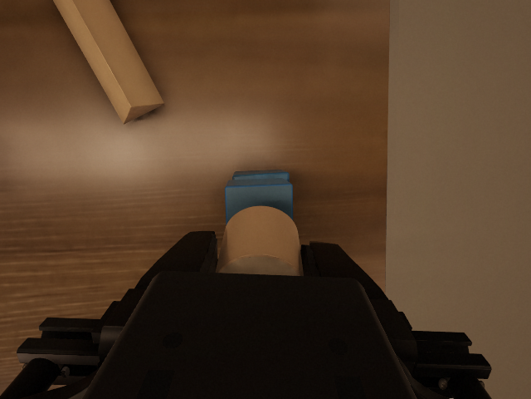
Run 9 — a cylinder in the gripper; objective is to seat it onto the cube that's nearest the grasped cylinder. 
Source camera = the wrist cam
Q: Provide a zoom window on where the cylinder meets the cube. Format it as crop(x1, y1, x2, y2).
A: crop(130, 120, 320, 310)
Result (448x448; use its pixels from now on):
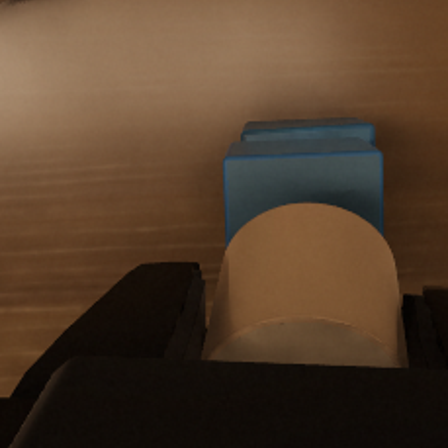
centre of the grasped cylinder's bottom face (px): [308, 276]
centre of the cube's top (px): [305, 230]
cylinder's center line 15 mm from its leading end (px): [306, 335]
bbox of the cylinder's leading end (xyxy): [221, 201, 395, 343]
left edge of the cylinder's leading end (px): [221, 274]
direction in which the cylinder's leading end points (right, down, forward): [0.01, -0.48, 0.88]
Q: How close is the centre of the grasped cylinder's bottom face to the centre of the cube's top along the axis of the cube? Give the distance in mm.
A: Can't tell exactly from nearly end-on: about 1 to 15 mm. A look from the side would settle it.
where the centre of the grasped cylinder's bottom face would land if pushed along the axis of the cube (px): [305, 263]
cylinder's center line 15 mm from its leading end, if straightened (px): [315, 304]
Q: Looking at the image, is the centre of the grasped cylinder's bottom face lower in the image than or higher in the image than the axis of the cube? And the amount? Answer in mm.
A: lower, 6.0 mm
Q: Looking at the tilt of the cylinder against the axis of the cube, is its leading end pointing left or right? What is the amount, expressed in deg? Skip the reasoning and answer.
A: right, 4.8°
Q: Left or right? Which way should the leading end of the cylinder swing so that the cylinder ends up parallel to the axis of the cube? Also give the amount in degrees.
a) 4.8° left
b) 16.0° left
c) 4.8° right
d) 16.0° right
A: a
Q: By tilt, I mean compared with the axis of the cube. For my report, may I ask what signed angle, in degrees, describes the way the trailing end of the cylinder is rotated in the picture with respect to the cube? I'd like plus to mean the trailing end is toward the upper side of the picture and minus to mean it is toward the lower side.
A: -19.5°
